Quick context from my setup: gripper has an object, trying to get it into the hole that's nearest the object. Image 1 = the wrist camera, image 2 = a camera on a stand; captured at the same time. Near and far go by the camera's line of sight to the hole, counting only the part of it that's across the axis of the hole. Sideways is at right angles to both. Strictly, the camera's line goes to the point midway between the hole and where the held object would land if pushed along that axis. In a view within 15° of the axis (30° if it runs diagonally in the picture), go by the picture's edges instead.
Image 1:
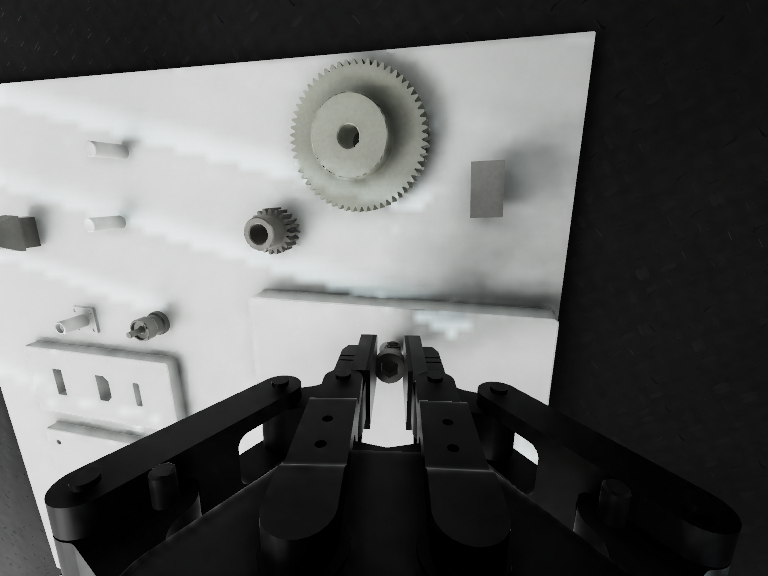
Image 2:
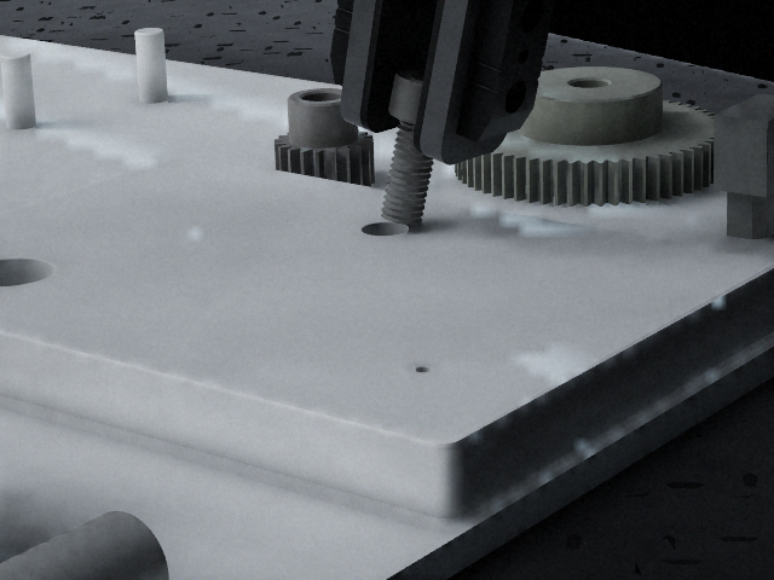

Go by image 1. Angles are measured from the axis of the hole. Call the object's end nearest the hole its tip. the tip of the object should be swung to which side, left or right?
right
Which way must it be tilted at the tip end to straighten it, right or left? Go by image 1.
right
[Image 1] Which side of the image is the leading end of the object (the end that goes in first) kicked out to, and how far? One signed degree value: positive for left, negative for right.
5°
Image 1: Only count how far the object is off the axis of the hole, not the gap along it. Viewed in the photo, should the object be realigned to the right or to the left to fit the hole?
Left
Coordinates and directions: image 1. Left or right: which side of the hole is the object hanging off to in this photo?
right
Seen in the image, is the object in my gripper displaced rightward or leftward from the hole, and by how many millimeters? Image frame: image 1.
Rightward, 1.5 mm
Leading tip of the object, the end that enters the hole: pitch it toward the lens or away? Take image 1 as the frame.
Toward the lens
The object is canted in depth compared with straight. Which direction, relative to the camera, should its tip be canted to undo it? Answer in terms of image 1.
Toward the camera
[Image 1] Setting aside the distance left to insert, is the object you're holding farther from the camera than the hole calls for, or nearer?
Nearer
